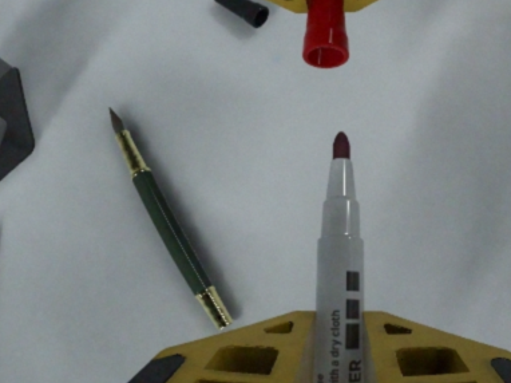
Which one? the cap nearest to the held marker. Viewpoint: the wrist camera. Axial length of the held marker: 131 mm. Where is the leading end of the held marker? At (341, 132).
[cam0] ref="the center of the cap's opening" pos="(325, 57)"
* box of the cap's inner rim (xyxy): [308, 47, 343, 66]
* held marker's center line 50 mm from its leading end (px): (339, 327)
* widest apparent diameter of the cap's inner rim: 35 px
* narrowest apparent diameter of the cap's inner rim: 18 px
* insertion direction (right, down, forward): [0.01, -0.97, 0.25]
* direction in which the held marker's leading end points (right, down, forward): [0.02, -0.94, 0.35]
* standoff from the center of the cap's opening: 24.6 mm
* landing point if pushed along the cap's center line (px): (341, 53)
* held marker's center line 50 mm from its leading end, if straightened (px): (340, 325)
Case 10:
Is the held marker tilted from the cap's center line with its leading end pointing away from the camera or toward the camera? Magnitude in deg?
away, 6°
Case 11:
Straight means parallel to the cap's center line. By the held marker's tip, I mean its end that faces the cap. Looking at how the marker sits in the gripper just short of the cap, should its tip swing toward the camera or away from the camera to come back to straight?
Its tip should swing 6° toward the camera.
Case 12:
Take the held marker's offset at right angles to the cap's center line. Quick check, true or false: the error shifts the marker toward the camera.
True
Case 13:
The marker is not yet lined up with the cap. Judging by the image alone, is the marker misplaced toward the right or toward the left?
Toward the right
